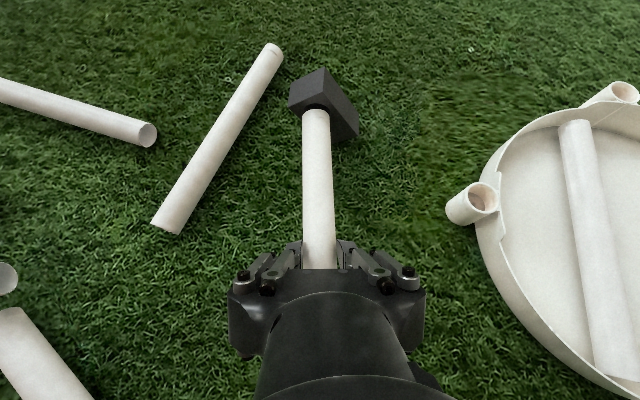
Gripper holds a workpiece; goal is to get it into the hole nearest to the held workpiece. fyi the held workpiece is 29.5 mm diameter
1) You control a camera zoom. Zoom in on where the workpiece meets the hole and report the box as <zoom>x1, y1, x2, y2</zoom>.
<zoom>270, 80, 390, 200</zoom>
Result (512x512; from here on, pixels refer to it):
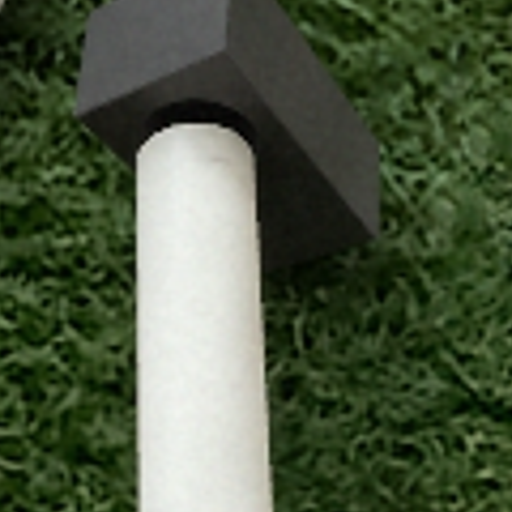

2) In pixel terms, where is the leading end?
[195, 162]

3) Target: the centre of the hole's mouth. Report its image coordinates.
[199, 141]

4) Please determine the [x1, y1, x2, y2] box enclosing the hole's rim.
[140, 99, 258, 180]

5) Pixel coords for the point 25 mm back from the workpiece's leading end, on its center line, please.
[197, 245]

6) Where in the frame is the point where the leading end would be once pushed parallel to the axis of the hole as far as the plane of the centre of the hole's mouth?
[196, 148]

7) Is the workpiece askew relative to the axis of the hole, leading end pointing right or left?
Left

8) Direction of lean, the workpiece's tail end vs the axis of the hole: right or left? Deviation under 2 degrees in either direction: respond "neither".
Right
